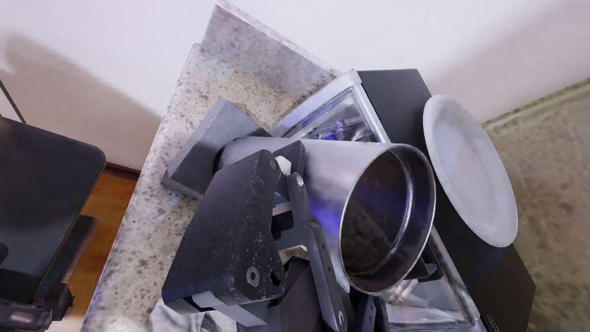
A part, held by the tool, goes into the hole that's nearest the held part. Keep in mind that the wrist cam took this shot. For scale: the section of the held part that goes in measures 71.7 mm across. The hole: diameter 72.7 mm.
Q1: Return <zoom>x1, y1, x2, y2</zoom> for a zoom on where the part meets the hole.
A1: <zoom>160, 20, 450, 310</zoom>
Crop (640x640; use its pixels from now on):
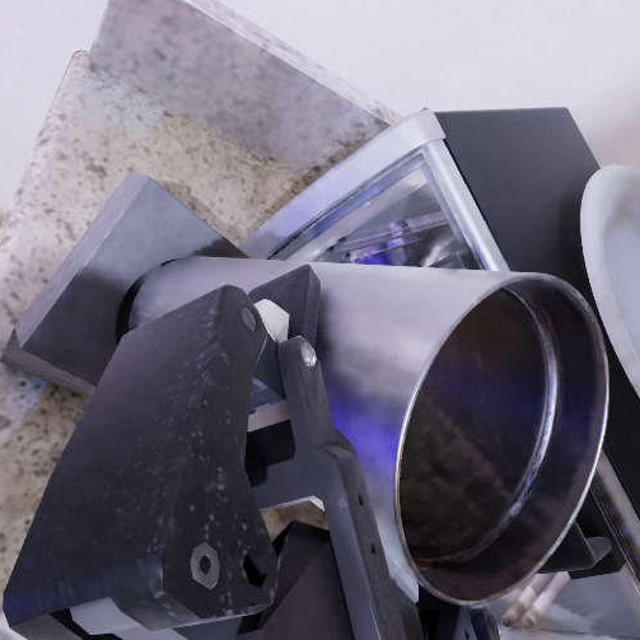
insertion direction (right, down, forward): [-0.50, -0.27, 0.82]
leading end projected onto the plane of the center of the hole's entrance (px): (188, 319)
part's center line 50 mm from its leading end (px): (241, 341)
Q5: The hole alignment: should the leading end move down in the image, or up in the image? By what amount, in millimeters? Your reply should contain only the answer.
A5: down, 3 mm
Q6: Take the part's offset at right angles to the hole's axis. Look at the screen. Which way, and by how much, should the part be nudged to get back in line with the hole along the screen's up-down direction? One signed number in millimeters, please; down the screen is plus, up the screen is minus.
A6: +3 mm
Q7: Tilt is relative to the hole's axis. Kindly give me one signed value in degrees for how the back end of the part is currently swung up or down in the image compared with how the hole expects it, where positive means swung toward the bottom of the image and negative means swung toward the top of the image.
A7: -7°
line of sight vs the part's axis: 25 deg
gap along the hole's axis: 11 mm
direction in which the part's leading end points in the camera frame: [-0.55, -0.14, 0.82]
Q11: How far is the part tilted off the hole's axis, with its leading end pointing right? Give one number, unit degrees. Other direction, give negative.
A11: -4
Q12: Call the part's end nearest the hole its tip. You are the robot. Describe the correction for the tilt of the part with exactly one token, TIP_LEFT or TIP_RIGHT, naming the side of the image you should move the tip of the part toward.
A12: TIP_RIGHT
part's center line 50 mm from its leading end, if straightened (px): (235, 355)
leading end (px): (196, 324)
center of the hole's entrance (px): (185, 325)
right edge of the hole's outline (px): (247, 315)
